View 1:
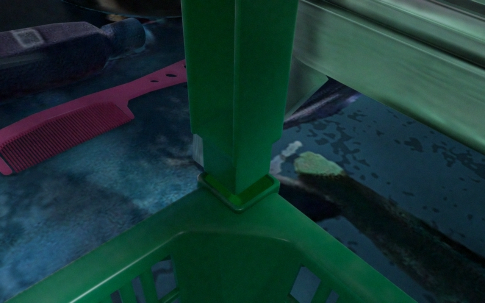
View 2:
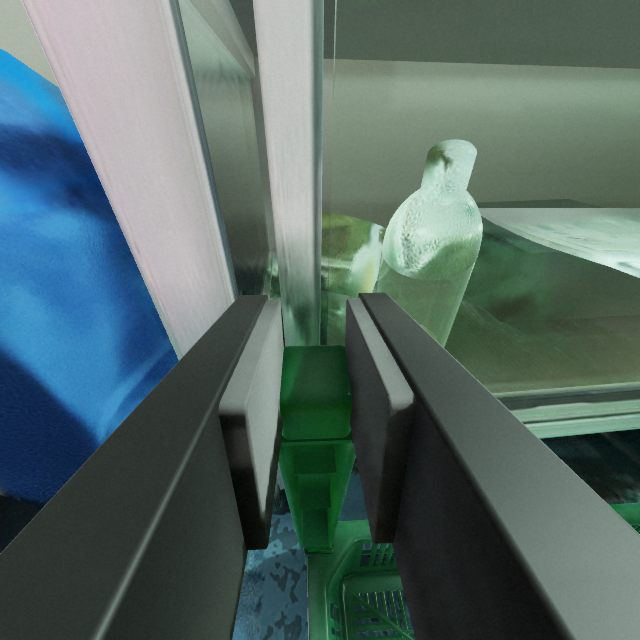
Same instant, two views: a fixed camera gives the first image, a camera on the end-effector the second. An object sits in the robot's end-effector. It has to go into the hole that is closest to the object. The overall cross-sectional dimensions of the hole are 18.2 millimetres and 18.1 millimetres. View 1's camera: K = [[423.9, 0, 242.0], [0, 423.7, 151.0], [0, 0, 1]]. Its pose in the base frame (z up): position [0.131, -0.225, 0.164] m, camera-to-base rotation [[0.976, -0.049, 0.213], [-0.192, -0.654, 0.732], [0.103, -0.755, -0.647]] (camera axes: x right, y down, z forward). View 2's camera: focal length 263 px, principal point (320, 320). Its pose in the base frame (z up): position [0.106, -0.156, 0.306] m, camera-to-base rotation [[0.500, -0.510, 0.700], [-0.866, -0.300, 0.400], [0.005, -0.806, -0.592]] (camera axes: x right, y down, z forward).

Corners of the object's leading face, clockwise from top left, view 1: (201, 170), (237, 147), (271, 172), (235, 198)
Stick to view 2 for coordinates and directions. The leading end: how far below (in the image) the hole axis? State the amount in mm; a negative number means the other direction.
-0.5
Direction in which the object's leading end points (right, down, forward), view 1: [-0.03, 0.71, 0.70]
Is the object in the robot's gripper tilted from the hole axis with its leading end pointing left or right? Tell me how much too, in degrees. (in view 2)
0°
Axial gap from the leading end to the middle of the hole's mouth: 1.5 mm
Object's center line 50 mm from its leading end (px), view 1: (239, 41)
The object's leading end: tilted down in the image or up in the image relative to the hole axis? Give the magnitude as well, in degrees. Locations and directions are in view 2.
Up, 6°
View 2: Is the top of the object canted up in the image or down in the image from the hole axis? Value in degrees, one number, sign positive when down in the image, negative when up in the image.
+6
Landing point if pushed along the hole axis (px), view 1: (236, 174)
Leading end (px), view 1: (236, 171)
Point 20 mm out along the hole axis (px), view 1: (245, 133)
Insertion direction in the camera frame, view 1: [-0.10, 0.76, 0.65]
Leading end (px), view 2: (315, 533)
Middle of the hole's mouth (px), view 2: (318, 534)
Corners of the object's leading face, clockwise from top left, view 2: (304, 520), (326, 518), (327, 547), (304, 549)
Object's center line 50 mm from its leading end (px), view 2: (315, 517)
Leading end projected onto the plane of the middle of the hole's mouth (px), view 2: (315, 534)
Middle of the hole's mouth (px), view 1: (239, 178)
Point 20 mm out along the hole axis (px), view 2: (318, 525)
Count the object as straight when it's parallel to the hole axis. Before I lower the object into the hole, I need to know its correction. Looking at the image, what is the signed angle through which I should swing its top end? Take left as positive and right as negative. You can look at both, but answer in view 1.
-4°
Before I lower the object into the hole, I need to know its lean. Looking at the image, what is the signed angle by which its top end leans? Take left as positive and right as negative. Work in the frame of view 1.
4°
